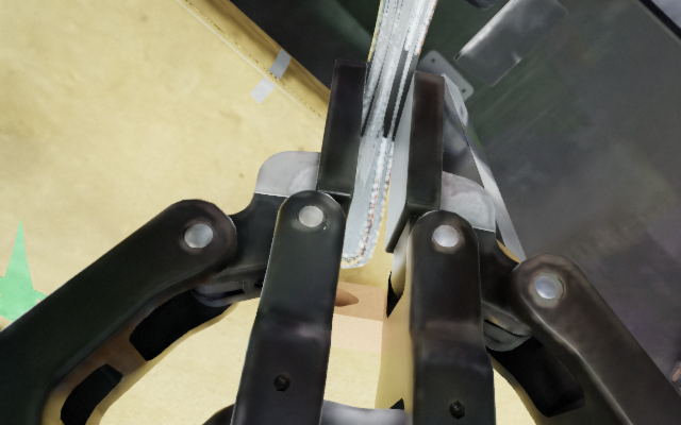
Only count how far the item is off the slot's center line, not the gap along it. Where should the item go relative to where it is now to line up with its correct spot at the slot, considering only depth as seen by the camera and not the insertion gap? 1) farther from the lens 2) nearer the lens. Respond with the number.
1

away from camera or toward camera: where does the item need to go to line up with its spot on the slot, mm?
away from camera, 7 mm

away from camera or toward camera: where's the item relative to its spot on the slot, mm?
toward camera, 7 mm

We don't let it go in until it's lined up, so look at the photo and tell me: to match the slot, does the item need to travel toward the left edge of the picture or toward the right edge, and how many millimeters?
Toward the right edge, 1 mm
